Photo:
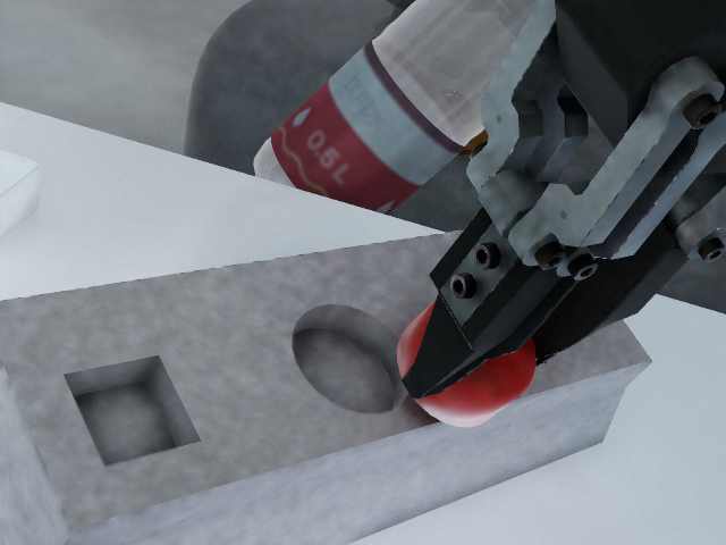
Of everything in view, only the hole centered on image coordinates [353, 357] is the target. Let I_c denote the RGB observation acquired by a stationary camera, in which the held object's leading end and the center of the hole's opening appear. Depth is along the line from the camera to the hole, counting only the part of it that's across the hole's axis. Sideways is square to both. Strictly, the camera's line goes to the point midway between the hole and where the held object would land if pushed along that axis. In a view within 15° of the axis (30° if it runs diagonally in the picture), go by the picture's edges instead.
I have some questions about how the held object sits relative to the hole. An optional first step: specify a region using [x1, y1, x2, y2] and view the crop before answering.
[200, 140, 600, 540]
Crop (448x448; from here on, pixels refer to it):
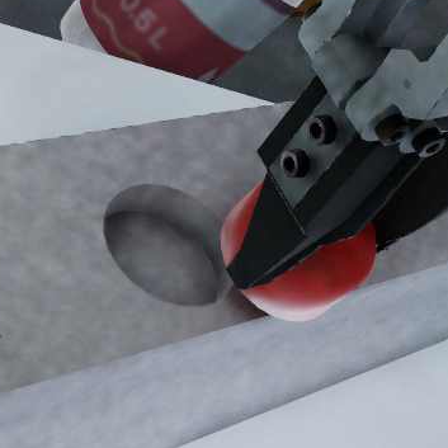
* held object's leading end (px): (280, 258)
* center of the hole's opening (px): (171, 243)
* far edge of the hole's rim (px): (205, 204)
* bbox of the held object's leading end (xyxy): [220, 198, 337, 321]
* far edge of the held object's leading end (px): (309, 220)
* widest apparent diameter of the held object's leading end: 138 px
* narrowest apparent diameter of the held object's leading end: 99 px
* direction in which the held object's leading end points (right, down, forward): [-0.48, 0.51, 0.71]
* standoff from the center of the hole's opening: 6.3 mm
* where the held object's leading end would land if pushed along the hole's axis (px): (267, 273)
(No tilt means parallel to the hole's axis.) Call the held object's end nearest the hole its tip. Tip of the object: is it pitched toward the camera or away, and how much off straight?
Away, 4°
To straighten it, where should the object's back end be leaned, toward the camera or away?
It should be leaned away from the camera.
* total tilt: 8 degrees
